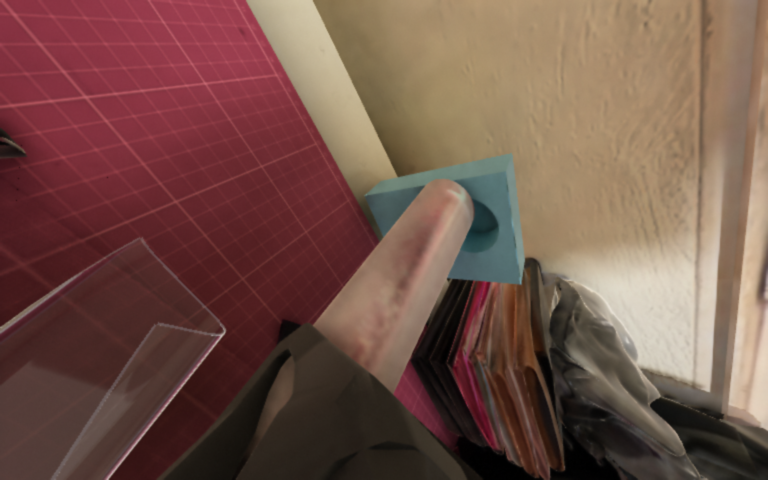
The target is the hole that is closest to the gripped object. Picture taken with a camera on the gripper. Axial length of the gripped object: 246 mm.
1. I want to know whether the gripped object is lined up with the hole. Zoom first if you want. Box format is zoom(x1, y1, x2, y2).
zoom(190, 90, 560, 460)
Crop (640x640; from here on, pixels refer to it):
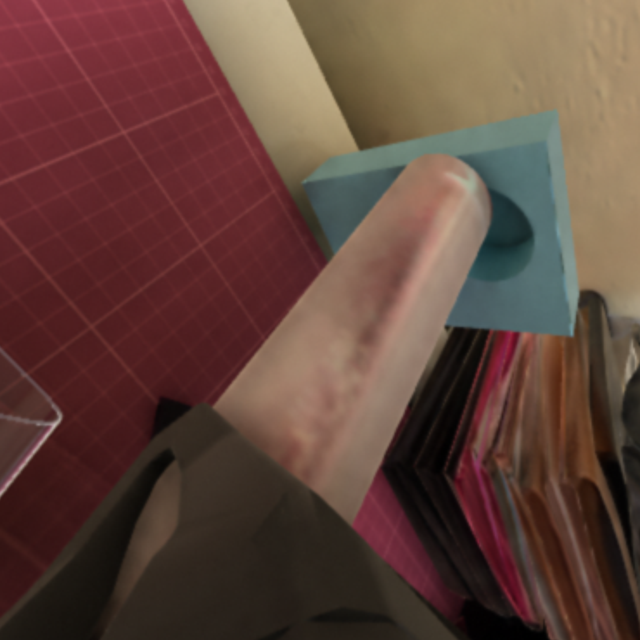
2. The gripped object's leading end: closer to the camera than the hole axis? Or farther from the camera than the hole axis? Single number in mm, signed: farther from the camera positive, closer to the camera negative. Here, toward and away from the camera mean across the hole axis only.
-9.4
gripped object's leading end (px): (443, 203)
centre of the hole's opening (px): (479, 236)
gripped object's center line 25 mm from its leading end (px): (422, 238)
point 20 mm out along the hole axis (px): (466, 265)
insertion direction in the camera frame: [0.48, -0.60, 0.64]
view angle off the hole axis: 37 deg
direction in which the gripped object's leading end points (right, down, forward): [0.49, -0.60, 0.63]
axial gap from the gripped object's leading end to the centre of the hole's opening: 2.1 mm
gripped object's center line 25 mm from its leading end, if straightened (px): (423, 238)
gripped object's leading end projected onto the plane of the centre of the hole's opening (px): (445, 200)
